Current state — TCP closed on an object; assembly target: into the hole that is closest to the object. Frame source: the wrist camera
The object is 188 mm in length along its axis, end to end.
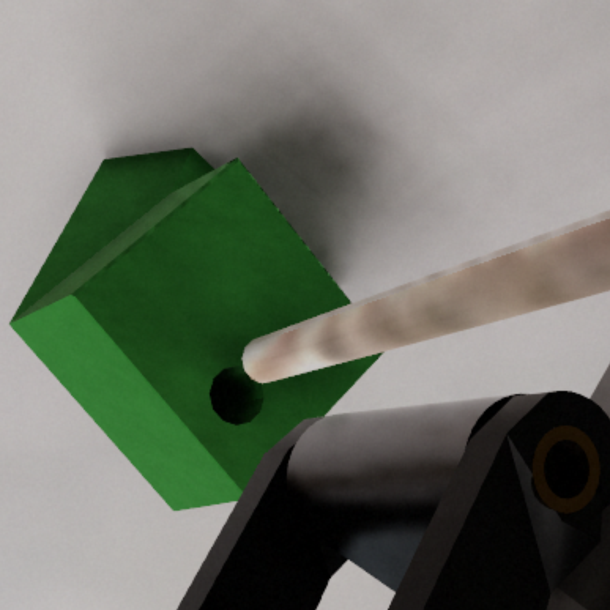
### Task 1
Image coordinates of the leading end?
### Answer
(262, 360)

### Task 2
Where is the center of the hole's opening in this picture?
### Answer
(237, 395)

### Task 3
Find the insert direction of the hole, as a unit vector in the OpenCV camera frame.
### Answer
[-0.66, 0.21, 0.72]

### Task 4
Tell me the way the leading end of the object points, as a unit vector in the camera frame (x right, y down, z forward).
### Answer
[-0.67, 0.22, 0.71]

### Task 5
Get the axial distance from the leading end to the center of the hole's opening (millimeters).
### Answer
5.8 mm

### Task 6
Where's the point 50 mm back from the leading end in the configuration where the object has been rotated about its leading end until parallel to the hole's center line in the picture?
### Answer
(415, 313)

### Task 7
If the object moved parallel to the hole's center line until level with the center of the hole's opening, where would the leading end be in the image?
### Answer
(247, 365)

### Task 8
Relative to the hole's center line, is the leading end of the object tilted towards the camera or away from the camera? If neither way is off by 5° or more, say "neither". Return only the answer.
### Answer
neither

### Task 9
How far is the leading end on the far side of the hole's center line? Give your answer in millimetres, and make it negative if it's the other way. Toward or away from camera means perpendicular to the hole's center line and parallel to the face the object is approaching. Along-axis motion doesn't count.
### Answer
3.9
